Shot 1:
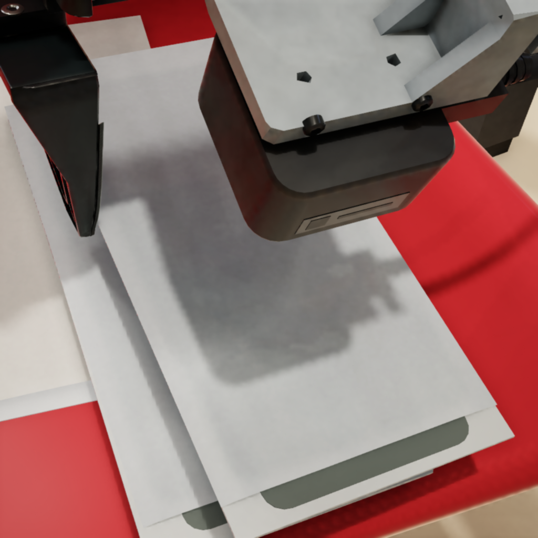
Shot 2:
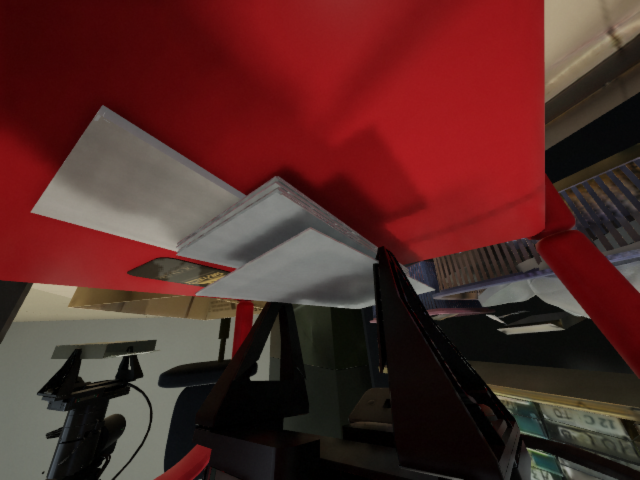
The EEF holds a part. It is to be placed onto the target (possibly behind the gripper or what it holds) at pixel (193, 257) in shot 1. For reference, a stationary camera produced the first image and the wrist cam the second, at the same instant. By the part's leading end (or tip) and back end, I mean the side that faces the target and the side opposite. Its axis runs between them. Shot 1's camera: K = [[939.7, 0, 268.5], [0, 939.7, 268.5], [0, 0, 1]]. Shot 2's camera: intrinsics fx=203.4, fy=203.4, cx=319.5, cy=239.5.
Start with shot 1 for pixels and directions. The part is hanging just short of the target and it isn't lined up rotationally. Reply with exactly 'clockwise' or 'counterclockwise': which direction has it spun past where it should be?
counterclockwise
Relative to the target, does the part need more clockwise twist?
Yes.
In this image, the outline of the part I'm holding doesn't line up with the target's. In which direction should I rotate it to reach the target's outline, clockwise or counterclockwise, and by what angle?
Clockwise, 3°.
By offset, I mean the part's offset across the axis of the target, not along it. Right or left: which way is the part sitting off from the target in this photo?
right
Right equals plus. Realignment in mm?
-16.7 mm
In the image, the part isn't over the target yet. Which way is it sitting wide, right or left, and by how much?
Right, 16.7 mm
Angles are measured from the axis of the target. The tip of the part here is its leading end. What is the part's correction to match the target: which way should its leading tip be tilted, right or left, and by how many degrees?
Right, 4 degrees
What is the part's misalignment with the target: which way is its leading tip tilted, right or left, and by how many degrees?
Left, 4 degrees
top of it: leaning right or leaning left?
right
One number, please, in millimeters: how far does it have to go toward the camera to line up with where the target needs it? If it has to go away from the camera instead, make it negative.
-3.9 mm
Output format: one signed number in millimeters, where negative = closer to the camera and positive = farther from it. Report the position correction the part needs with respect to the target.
3.9
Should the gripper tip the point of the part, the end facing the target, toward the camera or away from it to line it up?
Away from it
